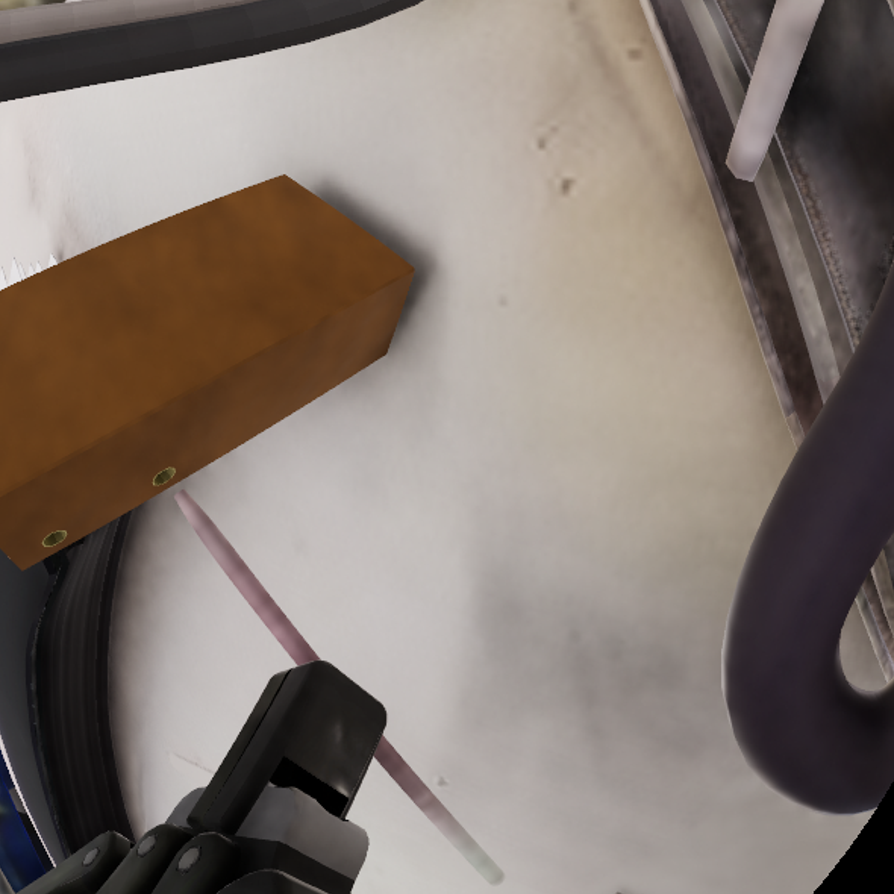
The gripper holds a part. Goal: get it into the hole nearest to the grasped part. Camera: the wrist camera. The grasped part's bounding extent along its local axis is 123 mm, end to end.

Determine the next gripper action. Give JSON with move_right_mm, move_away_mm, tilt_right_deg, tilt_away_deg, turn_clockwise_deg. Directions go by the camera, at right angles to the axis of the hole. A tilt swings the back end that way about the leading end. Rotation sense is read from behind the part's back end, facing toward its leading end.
{"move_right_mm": -0.5, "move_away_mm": 0.3, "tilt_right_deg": 0, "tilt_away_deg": -16, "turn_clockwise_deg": 0}
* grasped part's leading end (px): [178, 492]
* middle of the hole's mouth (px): [164, 476]

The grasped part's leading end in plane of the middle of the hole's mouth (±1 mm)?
no
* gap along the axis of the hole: 5.0 mm
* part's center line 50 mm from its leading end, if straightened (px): [336, 698]
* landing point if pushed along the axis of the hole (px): [165, 474]
